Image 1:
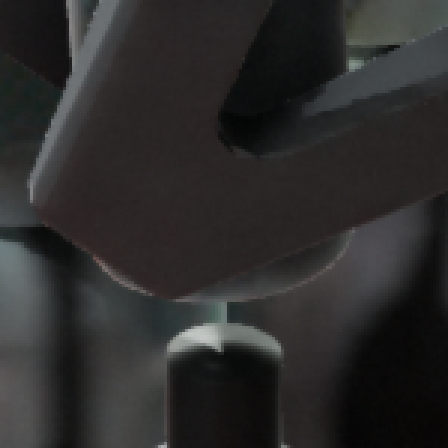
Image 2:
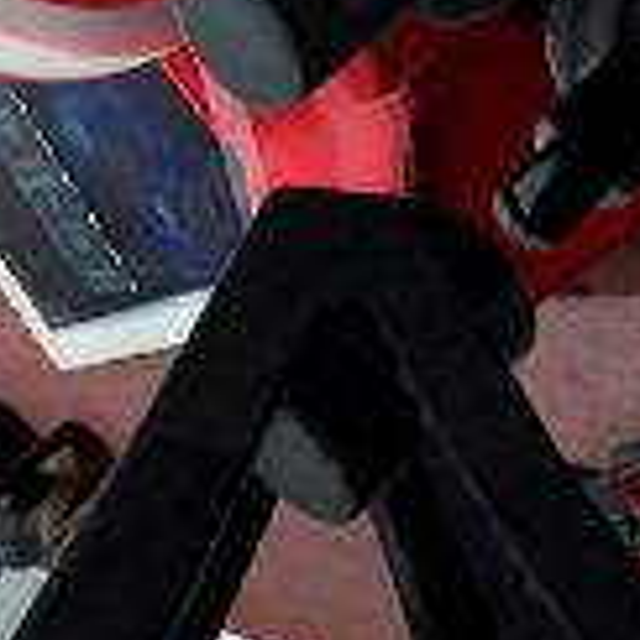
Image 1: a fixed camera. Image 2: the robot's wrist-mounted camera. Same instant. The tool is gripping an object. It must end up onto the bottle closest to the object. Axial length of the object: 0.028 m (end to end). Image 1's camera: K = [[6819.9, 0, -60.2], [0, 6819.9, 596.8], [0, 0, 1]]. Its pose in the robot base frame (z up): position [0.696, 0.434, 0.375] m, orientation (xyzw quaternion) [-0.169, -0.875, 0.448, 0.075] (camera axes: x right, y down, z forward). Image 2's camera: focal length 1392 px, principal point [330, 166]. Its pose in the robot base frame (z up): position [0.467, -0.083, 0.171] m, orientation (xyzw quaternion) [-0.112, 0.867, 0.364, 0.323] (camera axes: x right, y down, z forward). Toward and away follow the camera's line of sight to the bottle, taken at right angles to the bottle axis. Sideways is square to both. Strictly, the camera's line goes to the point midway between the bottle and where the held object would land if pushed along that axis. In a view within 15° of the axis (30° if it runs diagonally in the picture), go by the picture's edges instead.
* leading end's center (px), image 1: [221, 231]
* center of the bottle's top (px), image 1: [224, 354]
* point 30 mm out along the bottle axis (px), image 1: [225, 22]
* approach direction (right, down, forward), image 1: [0.02, 0.81, 0.59]
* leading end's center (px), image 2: [462, 280]
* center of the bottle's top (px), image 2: [526, 219]
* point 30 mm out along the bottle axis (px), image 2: [356, 391]
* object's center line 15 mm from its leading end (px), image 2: [368, 362]
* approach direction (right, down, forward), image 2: [0.64, -0.56, 0.53]
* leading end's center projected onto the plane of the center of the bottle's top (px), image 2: [523, 218]
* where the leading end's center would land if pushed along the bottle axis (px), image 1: [220, 357]

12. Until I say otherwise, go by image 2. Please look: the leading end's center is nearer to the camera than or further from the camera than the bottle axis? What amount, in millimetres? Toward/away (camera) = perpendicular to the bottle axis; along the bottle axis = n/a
0.3 mm further

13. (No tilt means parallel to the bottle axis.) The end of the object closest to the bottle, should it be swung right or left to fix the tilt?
It should be swung left.

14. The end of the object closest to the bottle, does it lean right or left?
It leans right.

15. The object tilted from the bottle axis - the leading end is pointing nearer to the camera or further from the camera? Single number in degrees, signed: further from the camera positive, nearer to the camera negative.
+0.1

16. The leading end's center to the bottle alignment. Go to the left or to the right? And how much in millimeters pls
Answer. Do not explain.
0.2 mm right

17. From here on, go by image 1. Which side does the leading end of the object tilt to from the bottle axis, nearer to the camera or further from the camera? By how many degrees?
0.2° nearer
